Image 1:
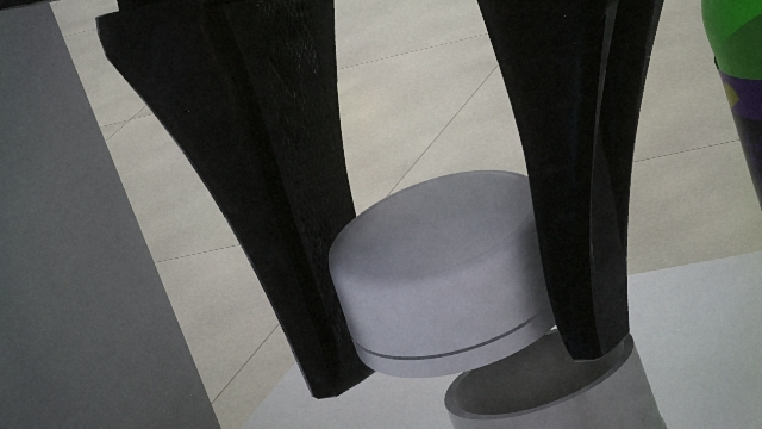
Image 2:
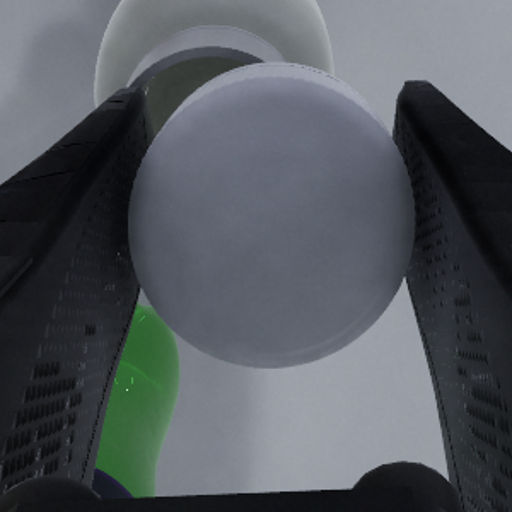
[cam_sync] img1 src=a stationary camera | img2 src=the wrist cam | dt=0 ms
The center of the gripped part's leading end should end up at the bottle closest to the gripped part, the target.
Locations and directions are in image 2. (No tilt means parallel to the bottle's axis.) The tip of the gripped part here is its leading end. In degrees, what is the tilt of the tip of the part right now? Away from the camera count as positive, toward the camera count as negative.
+7°

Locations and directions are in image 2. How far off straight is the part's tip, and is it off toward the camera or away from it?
7°, away from the camera

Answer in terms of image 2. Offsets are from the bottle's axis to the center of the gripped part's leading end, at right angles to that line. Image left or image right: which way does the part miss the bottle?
Image right

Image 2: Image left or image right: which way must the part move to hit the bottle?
Image left

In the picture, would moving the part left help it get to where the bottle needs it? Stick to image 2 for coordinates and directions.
Yes

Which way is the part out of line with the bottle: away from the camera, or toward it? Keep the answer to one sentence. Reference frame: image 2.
It is out of line away from the camera.

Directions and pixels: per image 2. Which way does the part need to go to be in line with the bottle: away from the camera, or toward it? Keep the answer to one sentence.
It needs to go toward the camera.

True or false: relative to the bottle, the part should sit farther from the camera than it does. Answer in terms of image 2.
False

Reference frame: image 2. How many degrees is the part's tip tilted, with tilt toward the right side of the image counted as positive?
4°
